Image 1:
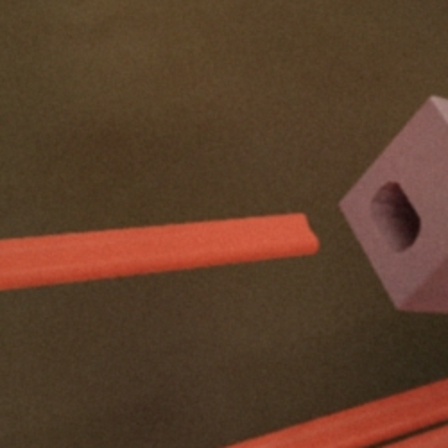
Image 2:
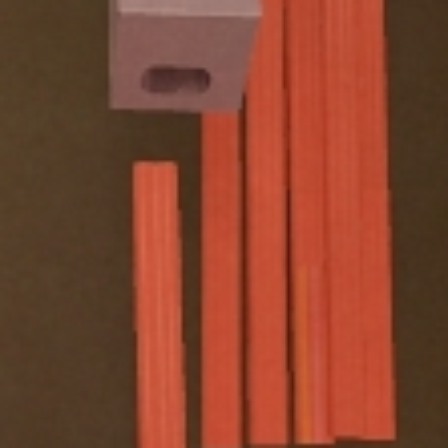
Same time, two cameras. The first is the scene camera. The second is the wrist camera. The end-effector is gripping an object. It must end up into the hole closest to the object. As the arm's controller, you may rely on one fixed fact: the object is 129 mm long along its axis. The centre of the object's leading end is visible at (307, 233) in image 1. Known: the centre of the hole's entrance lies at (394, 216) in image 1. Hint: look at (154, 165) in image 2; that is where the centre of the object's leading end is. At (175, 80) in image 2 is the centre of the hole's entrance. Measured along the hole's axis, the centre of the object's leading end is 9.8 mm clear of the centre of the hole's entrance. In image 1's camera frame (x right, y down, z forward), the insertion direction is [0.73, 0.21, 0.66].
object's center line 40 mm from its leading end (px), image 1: (34, 261)
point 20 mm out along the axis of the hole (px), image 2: (179, 194)
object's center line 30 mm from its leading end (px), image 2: (160, 360)
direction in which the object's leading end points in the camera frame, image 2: [-0.02, -0.96, 0.26]
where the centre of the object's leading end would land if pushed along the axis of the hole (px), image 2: (153, 111)
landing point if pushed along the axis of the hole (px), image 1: (354, 239)
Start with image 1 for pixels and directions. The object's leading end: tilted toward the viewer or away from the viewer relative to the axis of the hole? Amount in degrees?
toward, 8°
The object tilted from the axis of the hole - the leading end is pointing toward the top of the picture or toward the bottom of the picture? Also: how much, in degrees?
up, 11°
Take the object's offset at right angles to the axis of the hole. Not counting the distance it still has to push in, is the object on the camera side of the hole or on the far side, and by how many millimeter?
On the far side, 7.5 mm.
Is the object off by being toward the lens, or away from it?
Away from the lens, 7.5 mm.
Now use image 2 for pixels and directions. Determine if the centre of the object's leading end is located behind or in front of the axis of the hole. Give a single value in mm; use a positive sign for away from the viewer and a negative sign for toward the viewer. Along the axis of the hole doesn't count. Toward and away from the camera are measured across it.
7.8
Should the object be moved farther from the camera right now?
No
